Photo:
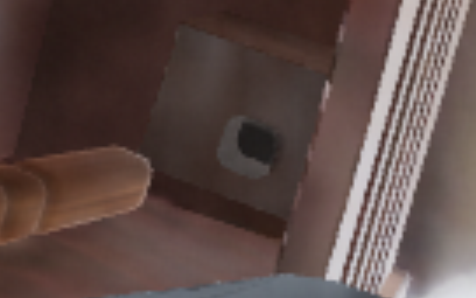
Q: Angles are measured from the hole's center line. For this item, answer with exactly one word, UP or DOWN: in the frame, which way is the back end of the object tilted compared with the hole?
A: UP

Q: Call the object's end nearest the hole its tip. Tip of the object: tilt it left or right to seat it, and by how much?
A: Left by 8°

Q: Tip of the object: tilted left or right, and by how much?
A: Right by 8°

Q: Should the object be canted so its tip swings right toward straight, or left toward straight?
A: Left

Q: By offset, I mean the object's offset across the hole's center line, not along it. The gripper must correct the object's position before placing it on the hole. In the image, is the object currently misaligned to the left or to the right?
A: To the left

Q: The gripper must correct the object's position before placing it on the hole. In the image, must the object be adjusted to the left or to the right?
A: To the right

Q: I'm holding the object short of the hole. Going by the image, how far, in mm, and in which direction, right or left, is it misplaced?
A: 8.8 mm, left
